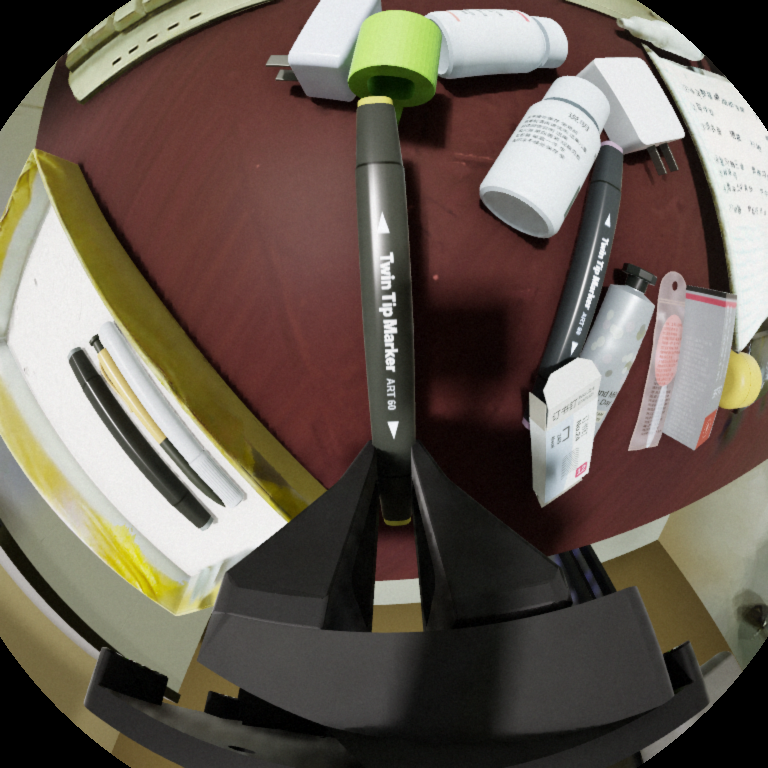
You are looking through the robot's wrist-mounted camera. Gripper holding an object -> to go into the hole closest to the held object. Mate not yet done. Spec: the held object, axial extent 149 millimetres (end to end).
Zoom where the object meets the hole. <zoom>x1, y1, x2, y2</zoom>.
<zoom>240, 20, 480, 260</zoom>
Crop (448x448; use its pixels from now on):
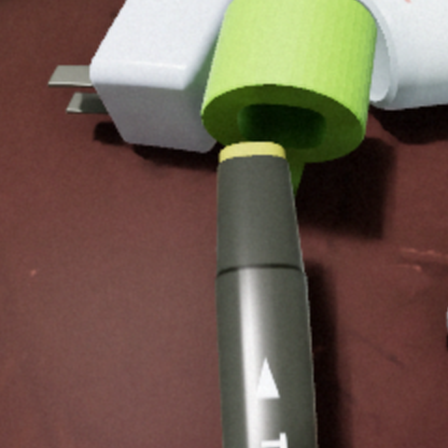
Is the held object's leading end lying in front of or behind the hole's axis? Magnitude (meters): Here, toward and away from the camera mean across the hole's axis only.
in front, 0.0033 m
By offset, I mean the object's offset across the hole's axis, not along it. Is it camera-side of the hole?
Yes.
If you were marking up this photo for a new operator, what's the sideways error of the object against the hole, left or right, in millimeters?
Left, 4.2 mm
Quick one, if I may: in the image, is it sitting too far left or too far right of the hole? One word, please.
left
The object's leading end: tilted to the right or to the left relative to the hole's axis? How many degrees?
left, 10 degrees
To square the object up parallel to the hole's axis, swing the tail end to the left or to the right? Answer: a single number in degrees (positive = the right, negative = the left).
-10
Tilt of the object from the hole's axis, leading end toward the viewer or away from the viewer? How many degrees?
away, 2 degrees
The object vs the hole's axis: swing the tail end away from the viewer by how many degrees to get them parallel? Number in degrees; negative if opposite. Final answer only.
2
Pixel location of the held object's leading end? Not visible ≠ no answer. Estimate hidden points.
(252, 156)
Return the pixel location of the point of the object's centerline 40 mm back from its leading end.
(265, 364)
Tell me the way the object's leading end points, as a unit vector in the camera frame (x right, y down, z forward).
[-0.06, -0.95, -0.32]
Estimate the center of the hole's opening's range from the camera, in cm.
12.1 cm
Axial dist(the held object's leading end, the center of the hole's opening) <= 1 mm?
no
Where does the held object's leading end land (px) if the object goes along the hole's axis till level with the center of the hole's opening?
(259, 115)
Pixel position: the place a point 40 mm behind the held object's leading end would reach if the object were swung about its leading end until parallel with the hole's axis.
(219, 364)
